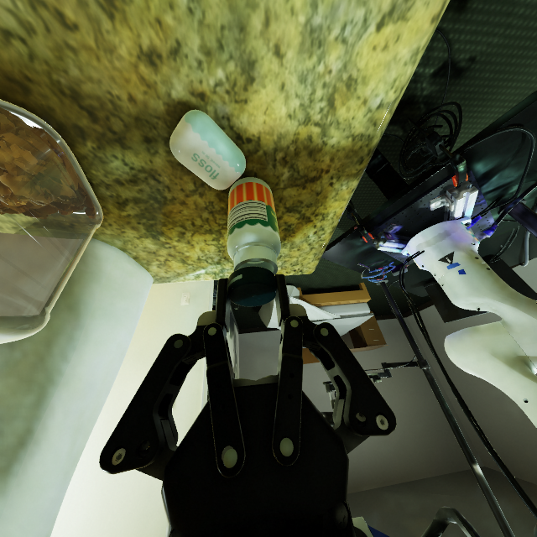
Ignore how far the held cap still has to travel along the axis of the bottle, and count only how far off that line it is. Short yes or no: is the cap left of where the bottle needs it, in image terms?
Yes

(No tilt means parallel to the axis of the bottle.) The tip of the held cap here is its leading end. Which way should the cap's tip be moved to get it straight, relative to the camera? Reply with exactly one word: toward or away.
toward

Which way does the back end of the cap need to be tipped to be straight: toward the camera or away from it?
The back end needs to be tipped away from the camera.
